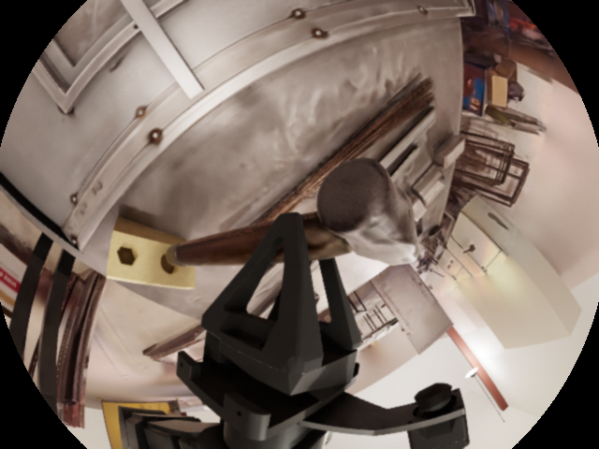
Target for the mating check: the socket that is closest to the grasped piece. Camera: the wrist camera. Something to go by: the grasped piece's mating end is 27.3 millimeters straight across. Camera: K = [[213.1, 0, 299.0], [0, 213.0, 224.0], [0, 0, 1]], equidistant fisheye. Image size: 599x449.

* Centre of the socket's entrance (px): [171, 262]
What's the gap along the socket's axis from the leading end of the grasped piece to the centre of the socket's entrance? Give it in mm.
Hard to tell from this far: probably 0 to 27 mm. A closer look would help.
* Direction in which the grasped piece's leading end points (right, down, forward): [-0.83, 0.16, 0.54]
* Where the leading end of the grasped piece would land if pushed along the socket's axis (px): [170, 257]
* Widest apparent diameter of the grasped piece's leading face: 21 px
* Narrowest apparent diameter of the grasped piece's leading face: 18 px
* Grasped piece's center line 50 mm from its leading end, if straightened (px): [190, 247]
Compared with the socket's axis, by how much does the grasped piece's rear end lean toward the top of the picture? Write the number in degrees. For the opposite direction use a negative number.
-7
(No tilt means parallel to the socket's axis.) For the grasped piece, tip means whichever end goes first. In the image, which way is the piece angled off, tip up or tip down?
Tip up
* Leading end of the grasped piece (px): [174, 255]
